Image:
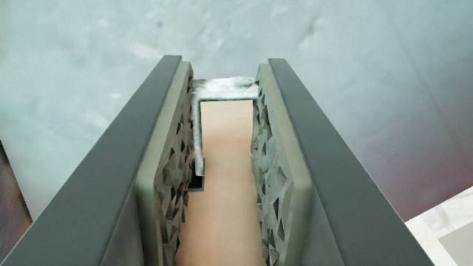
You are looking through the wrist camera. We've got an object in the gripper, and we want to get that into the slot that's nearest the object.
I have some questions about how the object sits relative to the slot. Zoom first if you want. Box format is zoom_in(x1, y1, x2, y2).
zoom_in(120, 30, 290, 200)
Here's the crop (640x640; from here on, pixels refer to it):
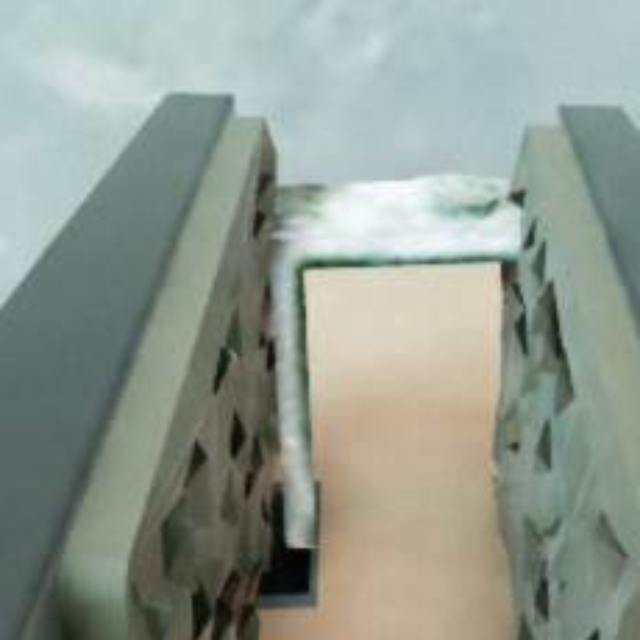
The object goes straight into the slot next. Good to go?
No. Turn the object 3° clockwise, as seen from its back end. Move the object 2 mm to the left. Then slide it straight in.
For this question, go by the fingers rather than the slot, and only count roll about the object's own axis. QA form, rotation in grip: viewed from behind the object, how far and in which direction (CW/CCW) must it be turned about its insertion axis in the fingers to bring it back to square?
5° CW
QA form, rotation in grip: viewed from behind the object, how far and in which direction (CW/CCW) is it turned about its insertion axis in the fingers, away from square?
5° CCW
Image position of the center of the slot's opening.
(277, 540)
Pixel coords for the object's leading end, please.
(300, 521)
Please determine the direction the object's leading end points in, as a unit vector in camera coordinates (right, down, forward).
[-0.01, 0.88, 0.48]
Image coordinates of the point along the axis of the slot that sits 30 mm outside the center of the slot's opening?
(251, 103)
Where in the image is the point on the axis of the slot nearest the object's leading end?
(276, 523)
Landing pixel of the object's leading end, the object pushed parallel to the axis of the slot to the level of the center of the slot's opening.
(301, 538)
